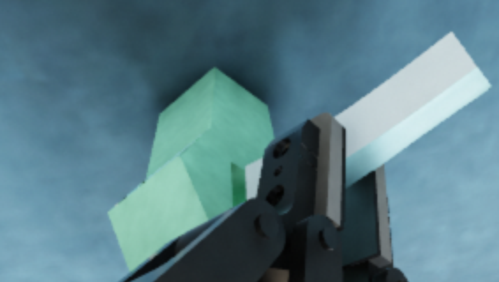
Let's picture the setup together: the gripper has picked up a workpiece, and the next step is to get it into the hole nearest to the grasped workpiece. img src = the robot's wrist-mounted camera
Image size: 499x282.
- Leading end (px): [264, 199]
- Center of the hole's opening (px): [252, 196]
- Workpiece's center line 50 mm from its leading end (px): [391, 109]
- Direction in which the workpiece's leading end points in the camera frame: [-0.77, 0.57, 0.29]
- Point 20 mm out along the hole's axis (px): [297, 163]
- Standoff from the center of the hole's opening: 4.2 mm
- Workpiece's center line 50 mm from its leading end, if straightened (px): [391, 110]
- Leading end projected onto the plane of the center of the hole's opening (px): [255, 206]
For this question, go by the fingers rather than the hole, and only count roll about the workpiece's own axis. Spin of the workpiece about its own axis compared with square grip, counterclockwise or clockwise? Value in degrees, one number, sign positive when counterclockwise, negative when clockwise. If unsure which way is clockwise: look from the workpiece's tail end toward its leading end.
2
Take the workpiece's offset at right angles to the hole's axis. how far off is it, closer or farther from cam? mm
closer, 2.0 mm
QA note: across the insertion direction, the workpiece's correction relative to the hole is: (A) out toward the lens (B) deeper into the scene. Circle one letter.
B
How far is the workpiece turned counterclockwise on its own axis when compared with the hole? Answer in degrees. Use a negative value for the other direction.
-4
